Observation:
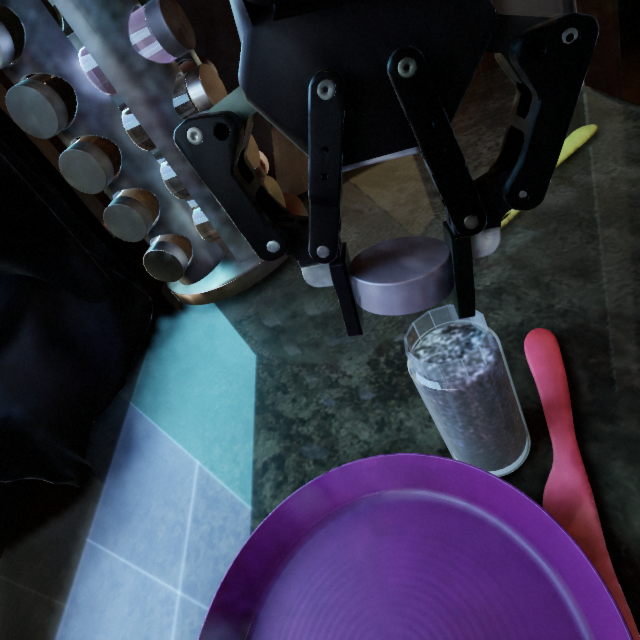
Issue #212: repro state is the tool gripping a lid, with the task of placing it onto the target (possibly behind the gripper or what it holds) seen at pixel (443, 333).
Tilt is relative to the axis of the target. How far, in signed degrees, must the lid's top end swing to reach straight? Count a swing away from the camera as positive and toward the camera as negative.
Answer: -7°
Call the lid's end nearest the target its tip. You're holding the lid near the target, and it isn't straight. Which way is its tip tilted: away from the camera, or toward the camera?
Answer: toward
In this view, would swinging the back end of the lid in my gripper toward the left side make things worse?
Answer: No
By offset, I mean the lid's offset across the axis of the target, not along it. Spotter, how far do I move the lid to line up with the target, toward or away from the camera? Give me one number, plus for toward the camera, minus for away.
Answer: +13.3 mm
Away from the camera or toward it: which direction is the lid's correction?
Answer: Toward the camera.
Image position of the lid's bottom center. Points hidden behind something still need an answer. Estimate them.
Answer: [403, 288]
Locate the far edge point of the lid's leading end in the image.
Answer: [394, 267]
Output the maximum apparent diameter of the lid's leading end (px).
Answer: 100
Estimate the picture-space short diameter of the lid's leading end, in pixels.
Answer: 49
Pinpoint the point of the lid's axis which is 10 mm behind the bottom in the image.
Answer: [400, 268]
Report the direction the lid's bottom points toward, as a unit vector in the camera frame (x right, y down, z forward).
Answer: [0.24, 0.82, 0.51]
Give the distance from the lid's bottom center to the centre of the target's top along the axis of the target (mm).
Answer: 21.3
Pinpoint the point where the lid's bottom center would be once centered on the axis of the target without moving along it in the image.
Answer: [429, 298]
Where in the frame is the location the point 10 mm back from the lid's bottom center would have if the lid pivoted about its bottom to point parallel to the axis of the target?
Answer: [395, 271]
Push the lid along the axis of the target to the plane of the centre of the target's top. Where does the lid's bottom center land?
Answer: [418, 322]
